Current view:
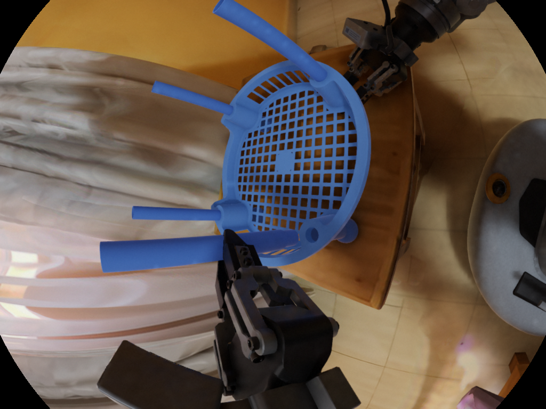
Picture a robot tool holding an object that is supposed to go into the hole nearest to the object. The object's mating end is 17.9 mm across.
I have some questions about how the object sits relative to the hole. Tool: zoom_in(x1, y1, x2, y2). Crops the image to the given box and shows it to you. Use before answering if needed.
zoom_in(260, 200, 360, 300)
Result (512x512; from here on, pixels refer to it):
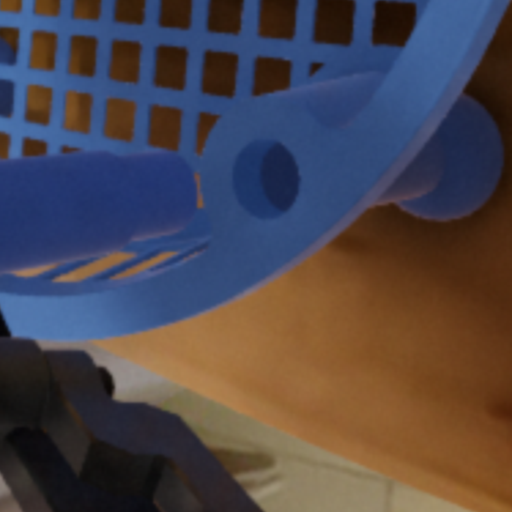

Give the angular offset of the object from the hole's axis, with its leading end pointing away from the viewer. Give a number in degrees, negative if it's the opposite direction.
-4

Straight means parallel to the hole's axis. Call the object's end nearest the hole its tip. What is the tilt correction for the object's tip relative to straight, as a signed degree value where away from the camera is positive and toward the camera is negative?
+4°

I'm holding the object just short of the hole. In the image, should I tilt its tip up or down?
Down

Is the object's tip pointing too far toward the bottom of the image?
No

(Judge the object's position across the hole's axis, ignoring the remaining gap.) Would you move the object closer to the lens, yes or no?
Yes
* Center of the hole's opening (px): (265, 179)
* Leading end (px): (169, 191)
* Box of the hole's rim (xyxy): [232, 139, 298, 219]
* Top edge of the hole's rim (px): (260, 139)
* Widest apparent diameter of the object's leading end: 84 px
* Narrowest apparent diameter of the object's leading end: 61 px
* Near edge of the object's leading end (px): (201, 187)
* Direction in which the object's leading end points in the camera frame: [0.74, 0.01, 0.67]
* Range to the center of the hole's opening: 25.1 cm
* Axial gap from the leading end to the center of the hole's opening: 29.5 mm
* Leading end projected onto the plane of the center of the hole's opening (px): (247, 182)
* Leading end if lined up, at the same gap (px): (188, 188)
